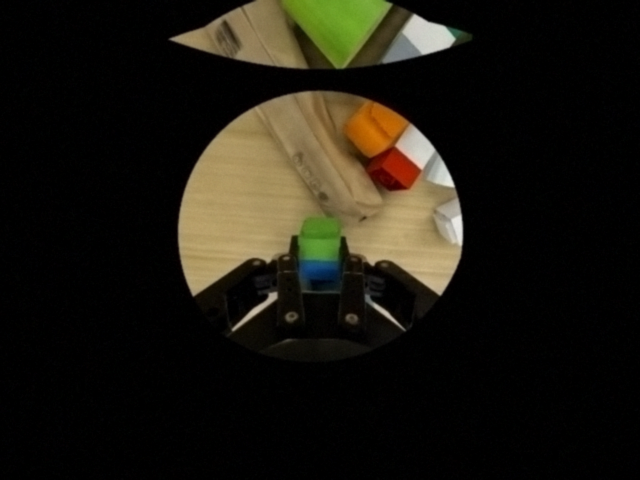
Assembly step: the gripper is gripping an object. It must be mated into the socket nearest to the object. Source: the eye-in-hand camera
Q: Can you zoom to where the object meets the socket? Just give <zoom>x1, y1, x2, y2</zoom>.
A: <zoom>260, 210, 380, 330</zoom>
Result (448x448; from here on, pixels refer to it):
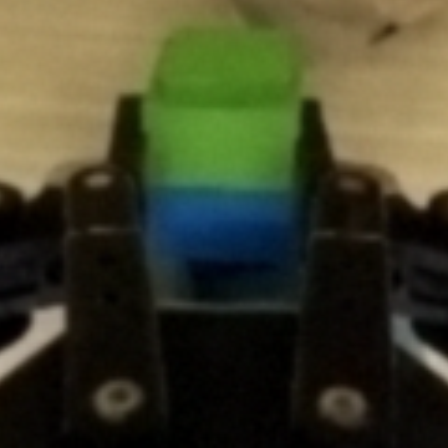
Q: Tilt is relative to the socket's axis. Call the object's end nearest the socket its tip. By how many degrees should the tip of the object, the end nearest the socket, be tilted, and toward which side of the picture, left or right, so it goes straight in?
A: 11° to the right
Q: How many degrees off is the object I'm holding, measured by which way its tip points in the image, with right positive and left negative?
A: -11°
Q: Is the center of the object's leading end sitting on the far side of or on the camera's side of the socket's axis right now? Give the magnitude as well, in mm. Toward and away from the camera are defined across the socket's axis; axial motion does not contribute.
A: Camera's side, 0.4 mm
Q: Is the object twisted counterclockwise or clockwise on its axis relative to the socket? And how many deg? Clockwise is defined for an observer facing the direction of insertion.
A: Clockwise, 7°
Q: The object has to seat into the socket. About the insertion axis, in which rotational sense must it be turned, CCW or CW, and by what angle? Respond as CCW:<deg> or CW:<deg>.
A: CCW:7
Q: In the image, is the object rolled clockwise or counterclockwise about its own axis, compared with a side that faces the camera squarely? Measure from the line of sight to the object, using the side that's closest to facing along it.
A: Clockwise
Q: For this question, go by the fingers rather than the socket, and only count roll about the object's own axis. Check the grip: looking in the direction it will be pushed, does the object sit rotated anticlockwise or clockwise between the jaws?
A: It sits rotated clockwise between the jaws.
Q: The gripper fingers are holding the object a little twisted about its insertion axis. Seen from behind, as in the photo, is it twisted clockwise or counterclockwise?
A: Clockwise
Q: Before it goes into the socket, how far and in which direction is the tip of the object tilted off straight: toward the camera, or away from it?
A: 5° away from the camera
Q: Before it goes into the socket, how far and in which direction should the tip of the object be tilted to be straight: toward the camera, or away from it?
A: 5° toward the camera
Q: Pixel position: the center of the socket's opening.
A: [240, 255]
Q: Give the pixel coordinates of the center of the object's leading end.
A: [228, 217]
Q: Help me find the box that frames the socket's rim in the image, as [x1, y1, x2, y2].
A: [172, 206, 314, 311]
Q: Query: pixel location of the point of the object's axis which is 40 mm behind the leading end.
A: [226, 65]
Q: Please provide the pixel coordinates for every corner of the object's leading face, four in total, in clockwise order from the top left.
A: [171, 177], [297, 182], [294, 265], [150, 257]
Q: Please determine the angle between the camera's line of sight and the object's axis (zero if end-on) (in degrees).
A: 53°
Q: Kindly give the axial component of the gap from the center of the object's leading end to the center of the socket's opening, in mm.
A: 11.6 mm
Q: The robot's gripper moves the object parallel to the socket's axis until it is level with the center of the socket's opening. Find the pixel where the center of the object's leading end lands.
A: [238, 257]
